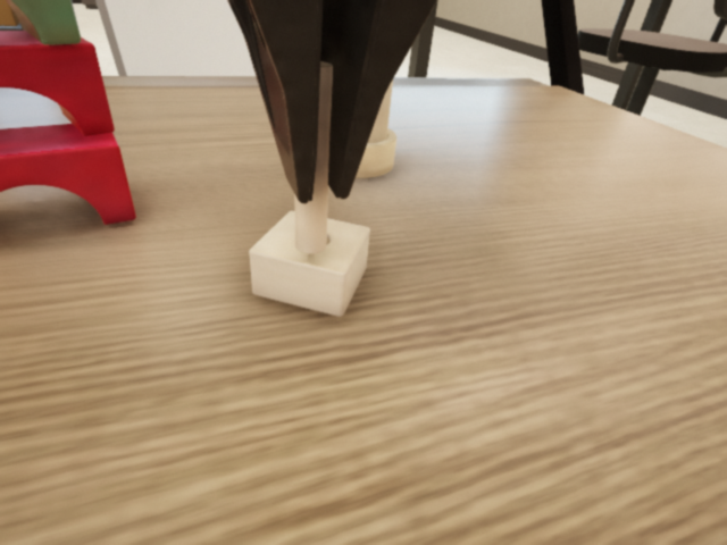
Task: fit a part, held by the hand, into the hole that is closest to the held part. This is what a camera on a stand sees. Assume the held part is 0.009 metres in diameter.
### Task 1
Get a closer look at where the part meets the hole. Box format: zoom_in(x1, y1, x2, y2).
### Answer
zoom_in(230, 180, 390, 340)
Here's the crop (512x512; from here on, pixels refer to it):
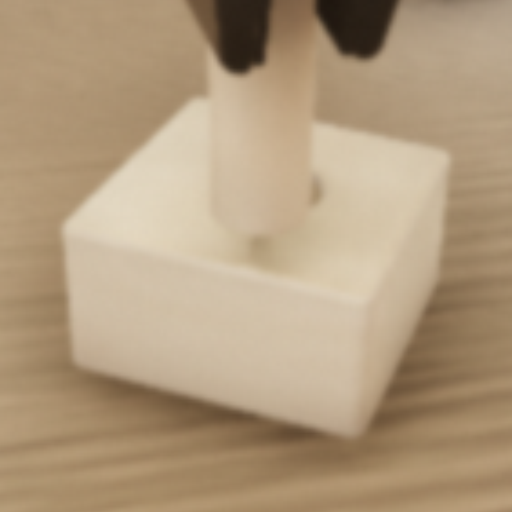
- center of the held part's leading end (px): [259, 213]
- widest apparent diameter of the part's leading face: 100 px
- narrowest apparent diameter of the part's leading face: 49 px
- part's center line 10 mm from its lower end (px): [261, 111]
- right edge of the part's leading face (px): [309, 214]
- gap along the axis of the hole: 0.0032 m
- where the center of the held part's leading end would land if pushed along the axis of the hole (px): [259, 243]

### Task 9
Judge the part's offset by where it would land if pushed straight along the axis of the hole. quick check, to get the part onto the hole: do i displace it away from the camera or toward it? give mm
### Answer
away from the camera, 10.4 mm

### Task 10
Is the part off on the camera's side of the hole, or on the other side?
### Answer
the camera's side
